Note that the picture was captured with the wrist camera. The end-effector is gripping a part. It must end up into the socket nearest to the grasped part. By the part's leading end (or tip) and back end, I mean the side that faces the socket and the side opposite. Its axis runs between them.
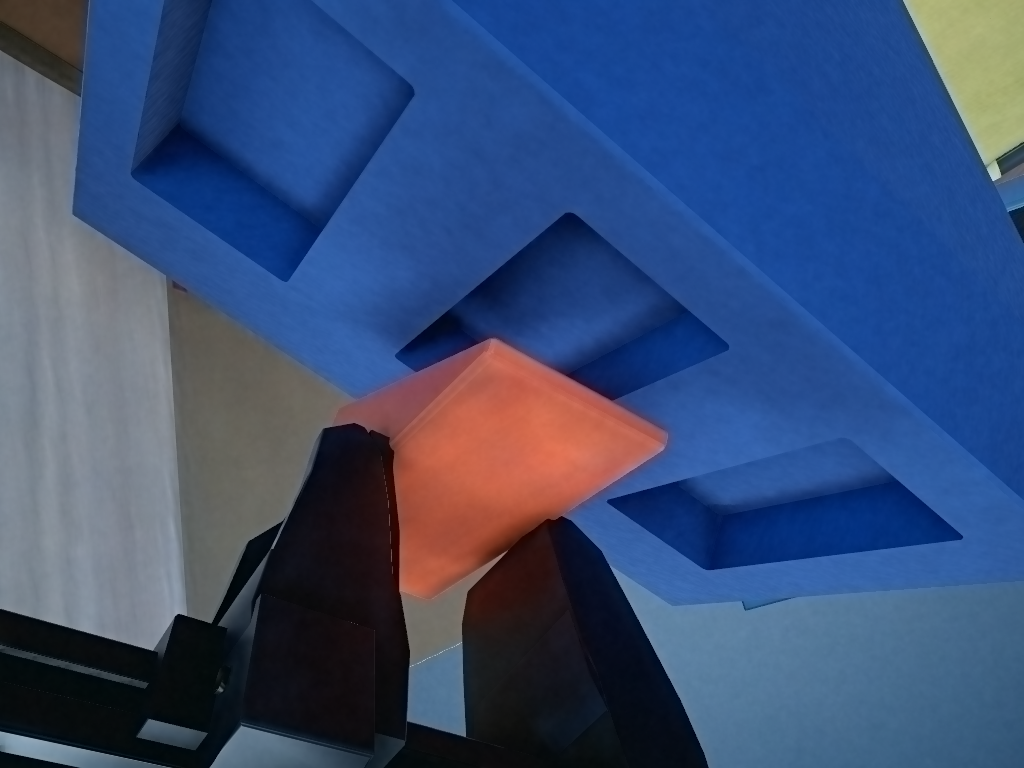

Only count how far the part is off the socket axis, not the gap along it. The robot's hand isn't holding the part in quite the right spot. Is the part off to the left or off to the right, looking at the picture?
It's off to the left.
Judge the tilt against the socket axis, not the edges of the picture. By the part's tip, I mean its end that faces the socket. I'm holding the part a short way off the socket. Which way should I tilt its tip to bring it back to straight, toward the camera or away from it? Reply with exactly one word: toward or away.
away
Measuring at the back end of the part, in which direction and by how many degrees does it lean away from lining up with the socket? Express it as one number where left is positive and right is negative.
-7°
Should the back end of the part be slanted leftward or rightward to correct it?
It should be slanted leftward.
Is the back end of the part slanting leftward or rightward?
It slants rightward.
